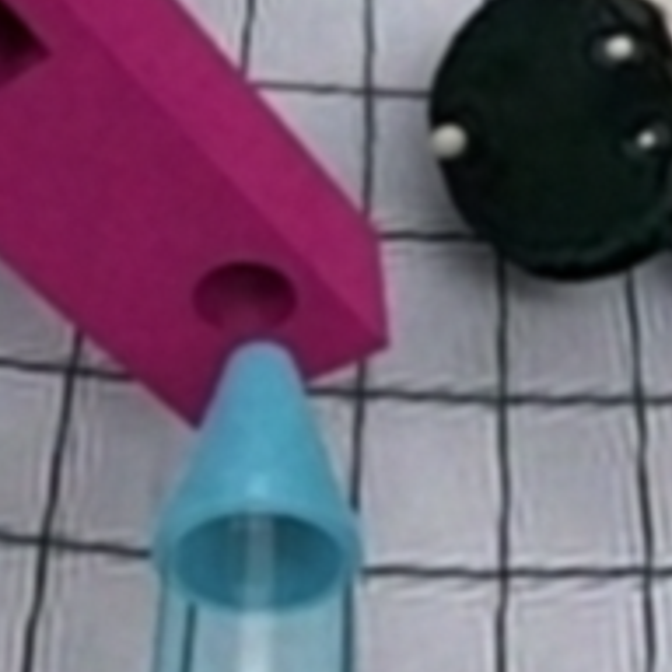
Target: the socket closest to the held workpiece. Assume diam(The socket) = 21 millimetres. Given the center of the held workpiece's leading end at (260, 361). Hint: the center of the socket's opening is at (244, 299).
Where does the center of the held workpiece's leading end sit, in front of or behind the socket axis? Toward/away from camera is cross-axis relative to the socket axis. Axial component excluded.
In front

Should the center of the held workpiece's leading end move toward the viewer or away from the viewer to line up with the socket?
Away

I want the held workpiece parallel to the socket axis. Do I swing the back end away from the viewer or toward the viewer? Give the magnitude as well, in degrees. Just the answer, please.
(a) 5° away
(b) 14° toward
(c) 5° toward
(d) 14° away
a

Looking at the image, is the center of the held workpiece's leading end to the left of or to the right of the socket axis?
Right

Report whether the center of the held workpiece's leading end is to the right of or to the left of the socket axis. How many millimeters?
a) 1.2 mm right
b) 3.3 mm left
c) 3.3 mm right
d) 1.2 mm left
c
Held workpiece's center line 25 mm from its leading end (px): (259, 463)
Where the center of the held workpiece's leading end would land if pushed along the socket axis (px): (262, 287)
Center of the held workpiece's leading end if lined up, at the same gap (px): (242, 373)
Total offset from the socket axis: 4.9 mm
